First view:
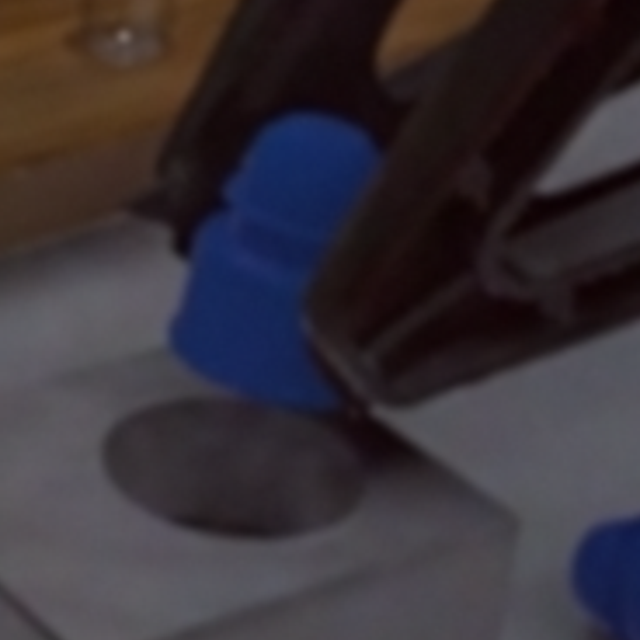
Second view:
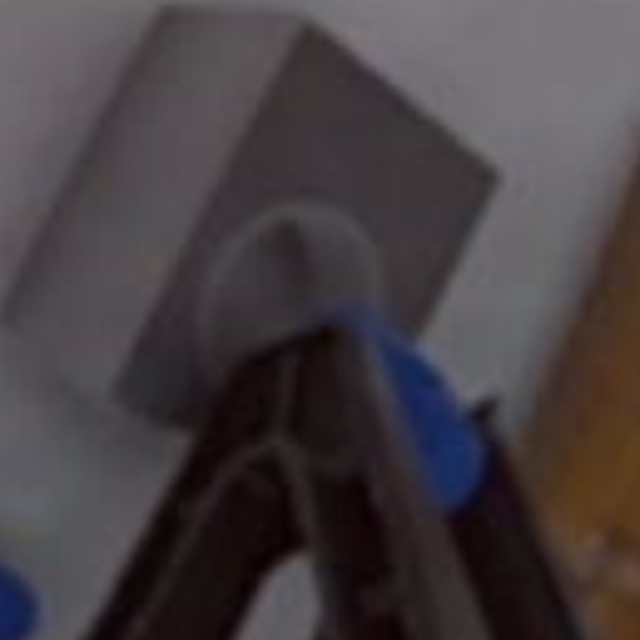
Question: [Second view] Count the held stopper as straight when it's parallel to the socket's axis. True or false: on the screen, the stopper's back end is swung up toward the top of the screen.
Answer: False
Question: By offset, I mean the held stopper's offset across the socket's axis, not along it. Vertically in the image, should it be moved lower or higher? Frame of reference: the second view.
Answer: Higher
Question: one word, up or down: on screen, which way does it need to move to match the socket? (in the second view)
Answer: up
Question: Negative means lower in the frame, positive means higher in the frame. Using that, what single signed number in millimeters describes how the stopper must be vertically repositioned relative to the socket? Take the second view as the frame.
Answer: +4.6 mm
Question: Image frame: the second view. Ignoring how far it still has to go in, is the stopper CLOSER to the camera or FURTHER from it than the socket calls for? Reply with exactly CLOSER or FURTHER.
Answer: FURTHER
